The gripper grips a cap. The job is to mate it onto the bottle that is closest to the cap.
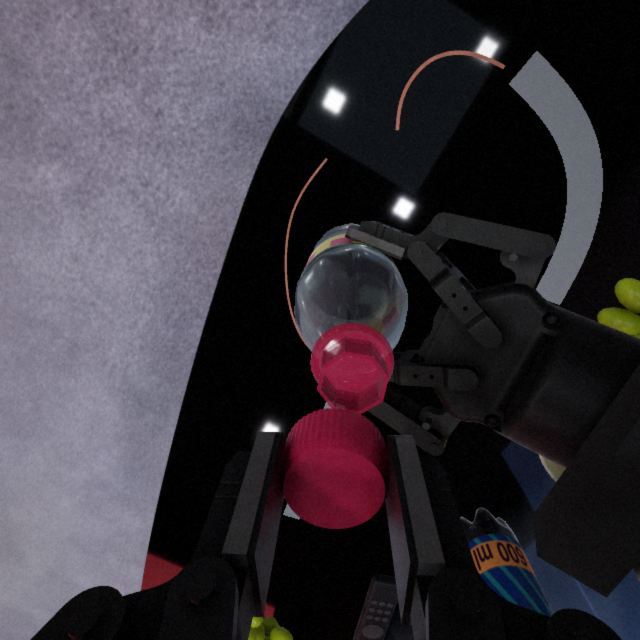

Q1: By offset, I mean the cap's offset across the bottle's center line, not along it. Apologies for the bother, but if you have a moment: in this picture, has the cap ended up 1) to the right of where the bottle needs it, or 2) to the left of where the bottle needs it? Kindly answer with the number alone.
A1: 2

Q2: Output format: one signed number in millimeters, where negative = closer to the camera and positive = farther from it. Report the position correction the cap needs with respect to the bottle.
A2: -11.2

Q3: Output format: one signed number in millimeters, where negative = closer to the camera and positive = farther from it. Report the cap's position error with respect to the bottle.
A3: 11.2
